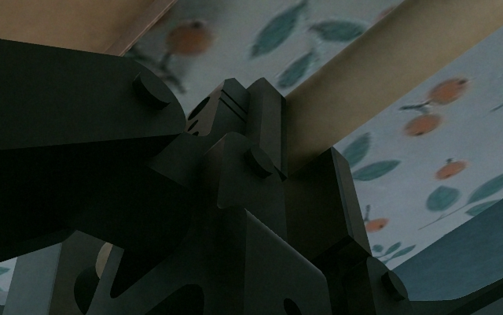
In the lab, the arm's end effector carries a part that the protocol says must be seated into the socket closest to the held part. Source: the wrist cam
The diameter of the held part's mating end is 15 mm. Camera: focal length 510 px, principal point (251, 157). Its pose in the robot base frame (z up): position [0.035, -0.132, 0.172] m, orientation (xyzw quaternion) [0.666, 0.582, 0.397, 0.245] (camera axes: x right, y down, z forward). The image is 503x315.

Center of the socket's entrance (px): (103, 295)
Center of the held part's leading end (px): (110, 270)
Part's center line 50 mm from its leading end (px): (224, 183)
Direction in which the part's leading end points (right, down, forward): [-0.70, 0.54, 0.47]
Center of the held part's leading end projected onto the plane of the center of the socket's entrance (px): (101, 277)
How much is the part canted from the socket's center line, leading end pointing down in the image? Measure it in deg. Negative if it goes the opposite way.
-1
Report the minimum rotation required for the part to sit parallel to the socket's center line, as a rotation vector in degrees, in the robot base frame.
[0, 0, 0]
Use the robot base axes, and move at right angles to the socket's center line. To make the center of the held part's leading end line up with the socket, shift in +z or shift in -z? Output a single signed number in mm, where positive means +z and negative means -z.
5
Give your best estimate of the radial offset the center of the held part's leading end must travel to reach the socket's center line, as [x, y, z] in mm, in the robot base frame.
[0.1, 0.1, 5.5]
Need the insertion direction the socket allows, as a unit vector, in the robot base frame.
[0.70, -0.72, 0.00]
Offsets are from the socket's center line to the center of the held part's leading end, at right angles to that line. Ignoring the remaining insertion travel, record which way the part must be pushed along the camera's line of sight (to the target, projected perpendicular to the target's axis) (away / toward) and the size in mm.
Toward, 3 mm
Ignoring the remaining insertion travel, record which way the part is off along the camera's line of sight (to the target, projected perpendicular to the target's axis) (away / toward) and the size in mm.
Away, 3 mm
